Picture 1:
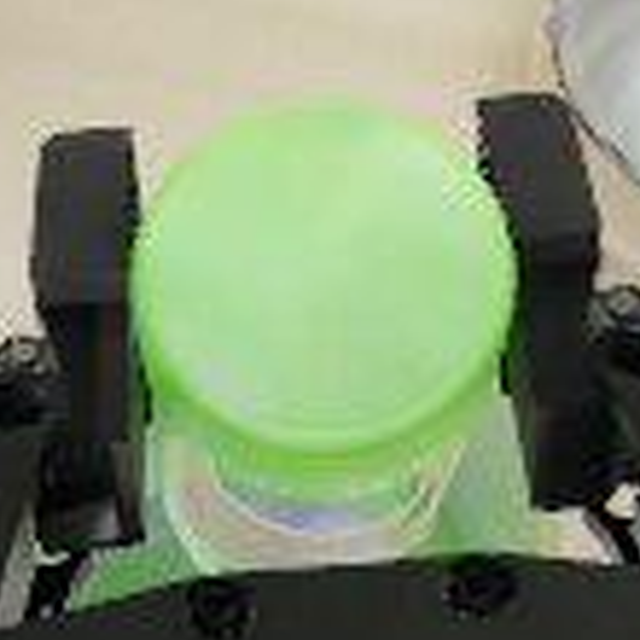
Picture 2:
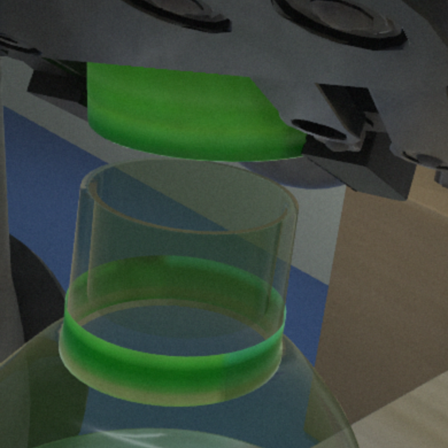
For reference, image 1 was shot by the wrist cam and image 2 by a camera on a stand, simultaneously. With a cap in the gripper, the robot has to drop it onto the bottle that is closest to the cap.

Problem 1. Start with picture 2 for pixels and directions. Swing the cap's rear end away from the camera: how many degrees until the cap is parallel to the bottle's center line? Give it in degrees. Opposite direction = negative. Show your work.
If it were straight, the cap would be seen about 73° from end-on
It's seen about 74° from end-on
Its rear end leans 74 - 73 = 1° away from the camera, so its lower end points towards the camera
=> -1

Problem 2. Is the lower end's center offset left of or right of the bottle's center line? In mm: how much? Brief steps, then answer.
Lower end at (222, 123), bottle at (193, 193)
Gap along the axis ≈ 7.6 mm
Pushed straight on, it lands at (215, 182)
Its miss has a component of 20.5 px right
Scale that way ≈ 8.59 px/mm
Offset = 20.5 / 8.59 = 2.4 mm
=> Right, 2.4 mm

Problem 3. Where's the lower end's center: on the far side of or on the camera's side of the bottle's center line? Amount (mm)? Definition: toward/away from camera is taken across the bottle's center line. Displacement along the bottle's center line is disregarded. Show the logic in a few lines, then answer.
Picture 2: lower end at (222, 123), bottle at (193, 193)
Picture 1: lower end at (321, 330), bottle at (323, 413)
Let g be the gap along the axis, d the offset away from picture 2's camera, and s the offset to the right in picture 2
s ≈ 2.4 mm
In picture 2 it looks 8.7 mm out along the axis: 0.93 g + 0.36 d = 8.7
In picture 1 it looks -1.8 mm across the axis (right is positive): -0.76 d + 0.65 s = -1.8
Solving: g = 7.6 mm, d = 4.4 mm
=> Far side, 4.4 mm
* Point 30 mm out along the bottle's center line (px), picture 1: (351, 299)
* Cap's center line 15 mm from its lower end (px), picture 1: (317, 276)
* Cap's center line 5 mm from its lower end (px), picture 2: (223, 82)
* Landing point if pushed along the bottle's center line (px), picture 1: (315, 358)

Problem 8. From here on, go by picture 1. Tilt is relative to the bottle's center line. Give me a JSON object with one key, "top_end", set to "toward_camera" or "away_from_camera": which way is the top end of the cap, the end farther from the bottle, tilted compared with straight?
{"top_end": "toward_camera"}

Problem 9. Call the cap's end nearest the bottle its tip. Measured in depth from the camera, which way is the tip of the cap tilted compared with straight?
Away from the camera

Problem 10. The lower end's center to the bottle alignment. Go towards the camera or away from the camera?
Towards

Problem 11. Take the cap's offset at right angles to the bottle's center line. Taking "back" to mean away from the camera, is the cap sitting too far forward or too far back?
too far back
